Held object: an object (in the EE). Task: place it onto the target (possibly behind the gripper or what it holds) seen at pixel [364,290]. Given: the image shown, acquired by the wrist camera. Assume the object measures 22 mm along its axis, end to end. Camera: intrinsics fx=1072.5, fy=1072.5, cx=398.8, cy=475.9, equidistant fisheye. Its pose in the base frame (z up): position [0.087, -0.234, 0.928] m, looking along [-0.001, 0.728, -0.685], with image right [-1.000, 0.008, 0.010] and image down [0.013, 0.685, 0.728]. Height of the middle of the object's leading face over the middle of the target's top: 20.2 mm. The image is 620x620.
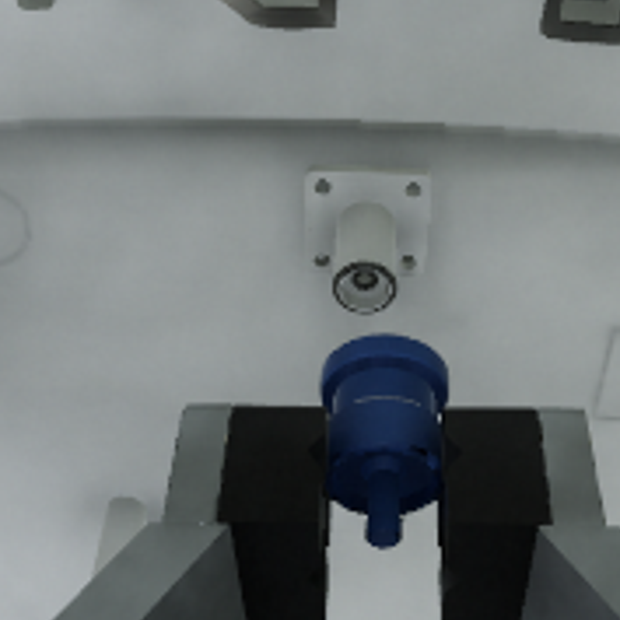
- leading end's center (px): [384, 375]
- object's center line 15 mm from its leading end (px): [383, 482]
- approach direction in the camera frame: [-0.01, -0.73, 0.69]
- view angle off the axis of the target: 37 degrees
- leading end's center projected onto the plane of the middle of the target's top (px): [384, 271]
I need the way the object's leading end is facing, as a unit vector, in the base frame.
[-0.01, -0.12, -0.99]
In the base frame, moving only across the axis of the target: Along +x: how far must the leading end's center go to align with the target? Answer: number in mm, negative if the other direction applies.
2.6
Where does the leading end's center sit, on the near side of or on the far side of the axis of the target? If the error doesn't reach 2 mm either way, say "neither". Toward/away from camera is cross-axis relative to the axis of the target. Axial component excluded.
near side
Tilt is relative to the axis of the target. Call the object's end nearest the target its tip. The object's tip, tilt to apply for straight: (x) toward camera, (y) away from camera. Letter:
y
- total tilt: 7 degrees
